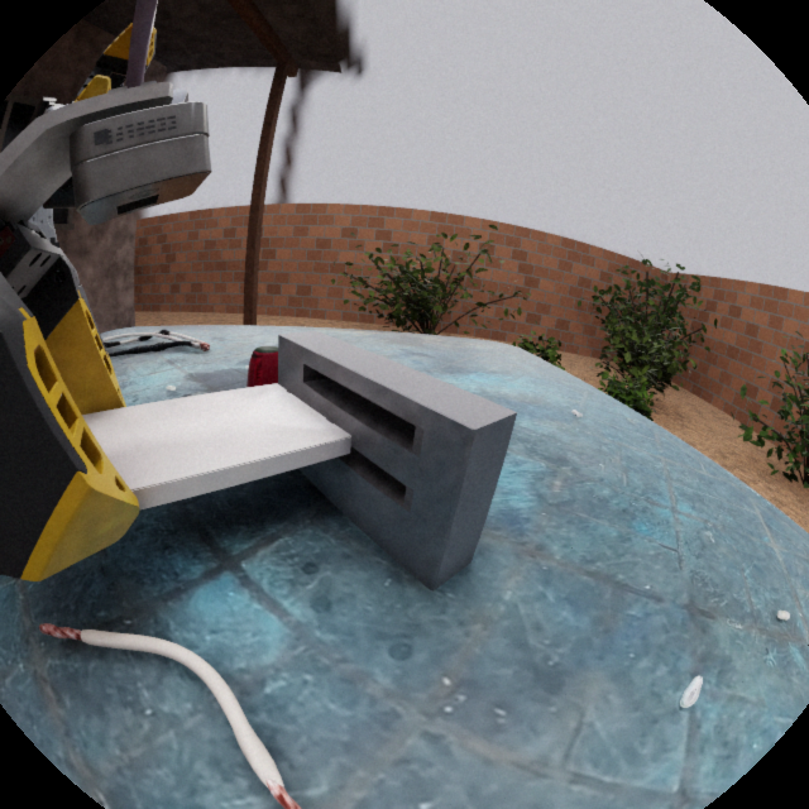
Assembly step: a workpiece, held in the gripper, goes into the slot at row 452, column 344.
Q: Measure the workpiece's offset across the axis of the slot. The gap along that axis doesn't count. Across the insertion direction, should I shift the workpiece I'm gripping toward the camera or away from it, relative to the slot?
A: I should shift it toward the camera.
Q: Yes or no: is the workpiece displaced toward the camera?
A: No
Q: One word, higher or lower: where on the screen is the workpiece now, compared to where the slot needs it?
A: higher
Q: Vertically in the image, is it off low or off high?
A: High
